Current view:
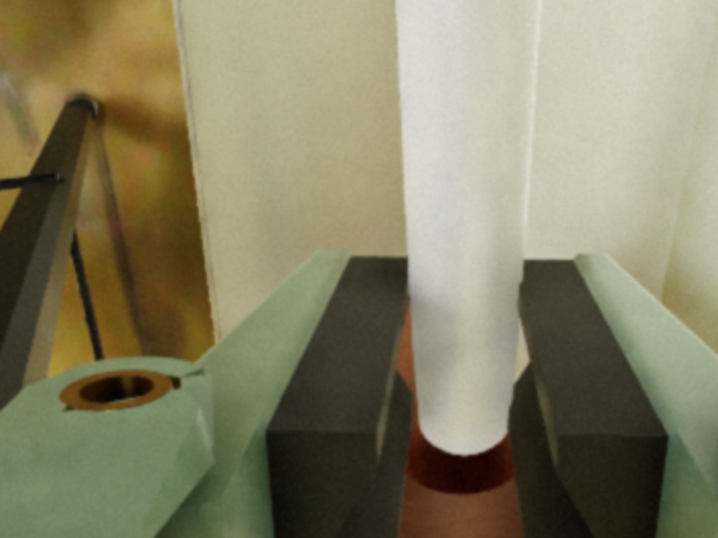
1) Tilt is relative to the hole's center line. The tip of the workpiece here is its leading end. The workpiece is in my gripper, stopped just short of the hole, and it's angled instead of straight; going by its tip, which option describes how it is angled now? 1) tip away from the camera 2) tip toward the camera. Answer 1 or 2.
1
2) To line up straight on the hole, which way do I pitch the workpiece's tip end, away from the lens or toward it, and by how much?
Toward the lens, 11°
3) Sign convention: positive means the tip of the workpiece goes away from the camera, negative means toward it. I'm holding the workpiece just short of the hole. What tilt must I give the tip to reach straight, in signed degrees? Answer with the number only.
-11
